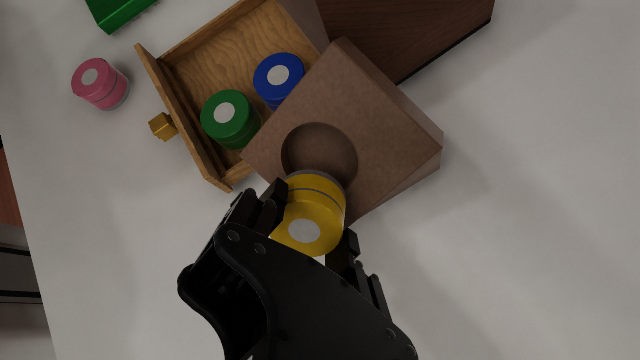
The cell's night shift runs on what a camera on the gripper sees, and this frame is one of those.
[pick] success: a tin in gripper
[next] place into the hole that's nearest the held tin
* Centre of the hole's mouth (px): [318, 160]
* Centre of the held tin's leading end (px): [311, 197]
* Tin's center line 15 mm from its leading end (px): [307, 215]
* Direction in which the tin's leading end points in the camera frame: [0.12, -0.57, 0.81]
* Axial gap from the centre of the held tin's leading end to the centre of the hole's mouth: 8 mm
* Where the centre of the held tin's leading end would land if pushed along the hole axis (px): [315, 191]
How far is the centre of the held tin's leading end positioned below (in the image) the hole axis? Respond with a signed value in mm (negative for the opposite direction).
19
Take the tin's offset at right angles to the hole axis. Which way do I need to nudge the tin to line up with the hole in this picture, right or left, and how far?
Right, 2 mm
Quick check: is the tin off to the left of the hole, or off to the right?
It's off to the left.
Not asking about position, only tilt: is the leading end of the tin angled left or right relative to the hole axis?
Left
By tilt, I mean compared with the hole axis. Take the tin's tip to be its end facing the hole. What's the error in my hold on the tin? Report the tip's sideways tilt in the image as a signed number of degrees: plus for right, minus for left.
-8.8°
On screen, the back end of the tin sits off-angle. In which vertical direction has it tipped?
Down
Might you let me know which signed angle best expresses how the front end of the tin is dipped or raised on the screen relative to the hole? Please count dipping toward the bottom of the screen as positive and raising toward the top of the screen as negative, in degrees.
-9.5°
